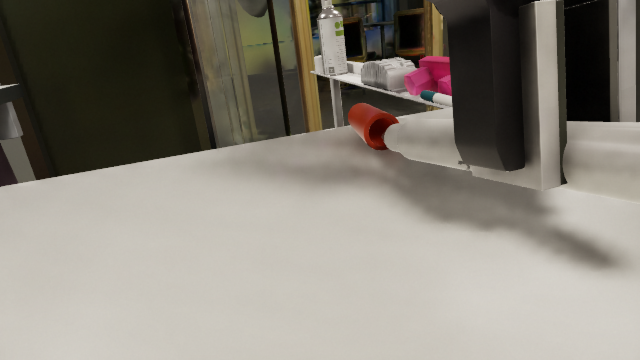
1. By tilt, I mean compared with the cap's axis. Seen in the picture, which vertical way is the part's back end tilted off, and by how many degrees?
Up, 10°

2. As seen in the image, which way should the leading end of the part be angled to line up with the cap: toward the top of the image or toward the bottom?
top

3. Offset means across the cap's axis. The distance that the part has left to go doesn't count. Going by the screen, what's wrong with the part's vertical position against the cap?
It's low

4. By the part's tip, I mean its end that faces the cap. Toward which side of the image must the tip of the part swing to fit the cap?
Right

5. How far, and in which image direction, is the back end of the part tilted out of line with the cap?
9° to the right
